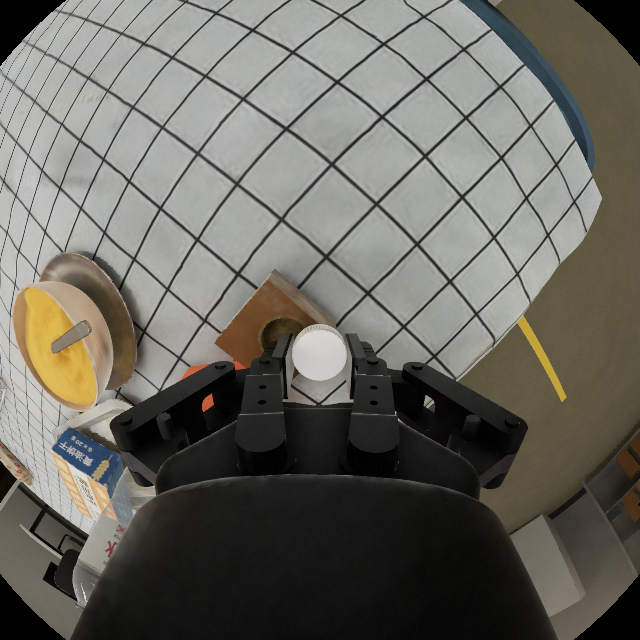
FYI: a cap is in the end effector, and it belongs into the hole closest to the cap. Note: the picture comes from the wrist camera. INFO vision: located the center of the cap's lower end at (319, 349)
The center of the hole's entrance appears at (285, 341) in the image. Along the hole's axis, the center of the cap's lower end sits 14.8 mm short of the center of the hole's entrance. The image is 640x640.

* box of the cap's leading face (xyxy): [293, 323, 345, 373]
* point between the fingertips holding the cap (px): (319, 353)
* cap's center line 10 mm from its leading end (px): (319, 354)
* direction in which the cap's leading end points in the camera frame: [0.00, -0.20, 0.98]
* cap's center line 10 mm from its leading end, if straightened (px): (319, 358)
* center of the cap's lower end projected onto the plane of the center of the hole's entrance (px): (319, 337)
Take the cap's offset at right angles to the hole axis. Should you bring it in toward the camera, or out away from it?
Out away from it
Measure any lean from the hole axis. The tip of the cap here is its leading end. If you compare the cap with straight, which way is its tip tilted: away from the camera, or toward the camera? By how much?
Away from the camera, 12 degrees
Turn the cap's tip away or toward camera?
toward
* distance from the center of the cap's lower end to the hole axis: 21 mm
